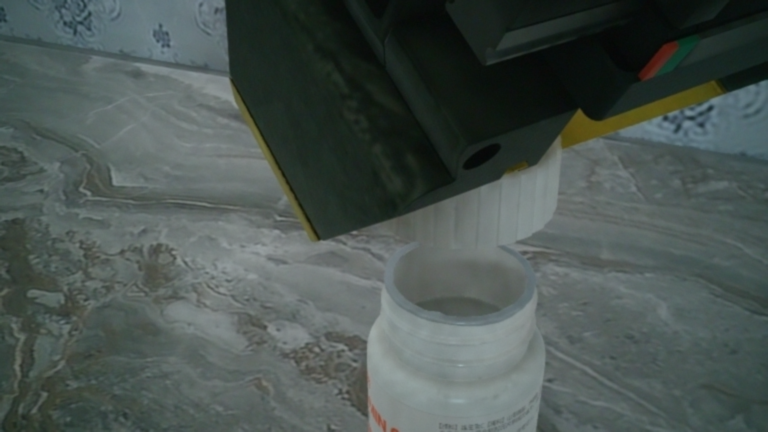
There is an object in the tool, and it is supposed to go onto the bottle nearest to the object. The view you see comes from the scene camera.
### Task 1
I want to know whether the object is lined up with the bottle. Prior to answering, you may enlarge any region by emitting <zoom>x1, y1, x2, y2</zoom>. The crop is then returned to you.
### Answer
<zoom>320, 70, 600, 350</zoom>
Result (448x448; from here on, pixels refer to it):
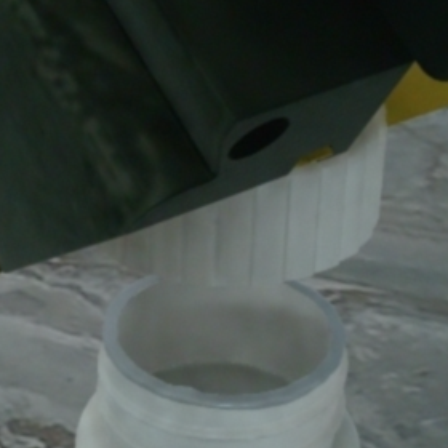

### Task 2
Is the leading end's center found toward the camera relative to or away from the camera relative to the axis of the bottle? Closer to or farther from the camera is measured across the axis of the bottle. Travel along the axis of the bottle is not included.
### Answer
Toward

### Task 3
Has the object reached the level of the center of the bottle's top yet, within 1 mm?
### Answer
No

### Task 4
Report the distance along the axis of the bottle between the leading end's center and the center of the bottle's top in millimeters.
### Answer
23 mm

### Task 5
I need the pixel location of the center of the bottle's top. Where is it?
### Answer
x=223, y=327

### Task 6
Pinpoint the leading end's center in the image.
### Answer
x=223, y=201

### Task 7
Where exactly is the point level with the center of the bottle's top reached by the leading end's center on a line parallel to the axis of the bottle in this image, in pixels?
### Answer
x=216, y=341

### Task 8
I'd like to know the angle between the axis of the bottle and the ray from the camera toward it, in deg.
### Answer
55°
